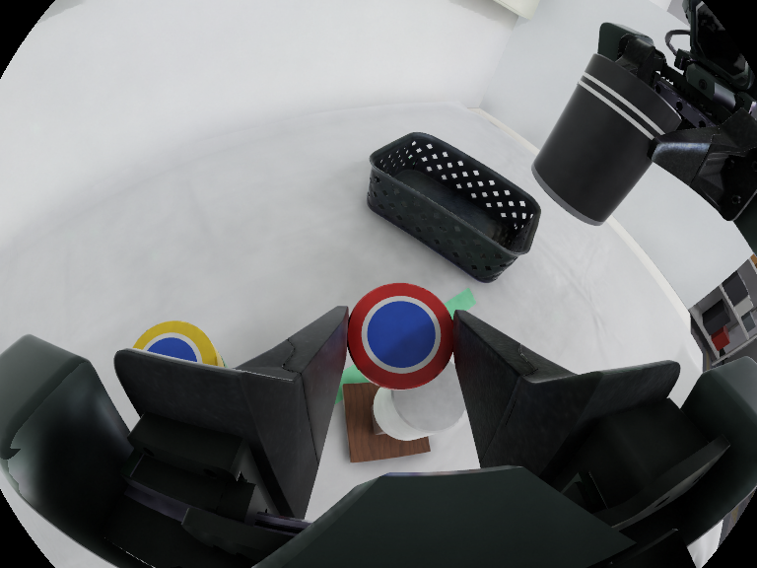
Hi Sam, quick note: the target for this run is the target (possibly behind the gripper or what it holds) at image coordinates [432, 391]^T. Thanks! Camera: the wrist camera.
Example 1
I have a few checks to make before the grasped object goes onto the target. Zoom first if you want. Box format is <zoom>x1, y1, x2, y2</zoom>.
<zoom>250, 190, 560, 500</zoom>
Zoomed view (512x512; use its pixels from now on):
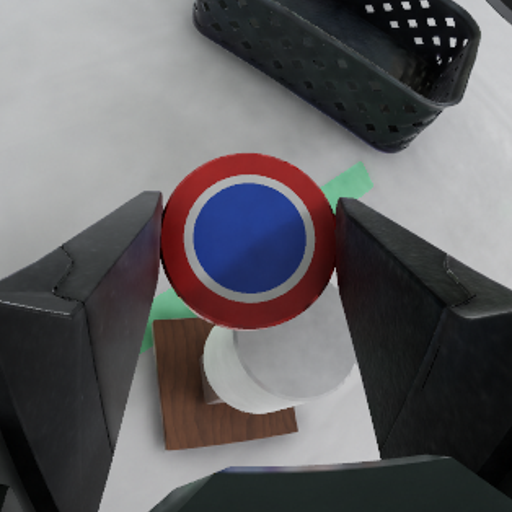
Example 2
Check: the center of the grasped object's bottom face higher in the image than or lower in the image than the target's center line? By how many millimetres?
Higher, 15.2 mm
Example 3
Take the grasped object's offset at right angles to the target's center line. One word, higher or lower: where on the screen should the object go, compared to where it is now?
lower
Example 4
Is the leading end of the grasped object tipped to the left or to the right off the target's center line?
Right
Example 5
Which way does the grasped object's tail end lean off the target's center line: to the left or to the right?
Left
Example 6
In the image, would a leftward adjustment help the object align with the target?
No
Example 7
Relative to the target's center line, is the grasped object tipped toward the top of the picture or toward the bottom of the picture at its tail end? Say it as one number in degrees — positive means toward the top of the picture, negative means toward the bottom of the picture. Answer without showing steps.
-12
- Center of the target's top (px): [301, 332]
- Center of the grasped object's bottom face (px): [245, 248]
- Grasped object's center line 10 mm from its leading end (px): [249, 239]
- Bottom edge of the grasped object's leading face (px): [246, 330]
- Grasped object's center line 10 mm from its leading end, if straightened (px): [257, 231]
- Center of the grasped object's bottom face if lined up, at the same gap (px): [335, 310]
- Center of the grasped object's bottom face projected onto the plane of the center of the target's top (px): [223, 279]
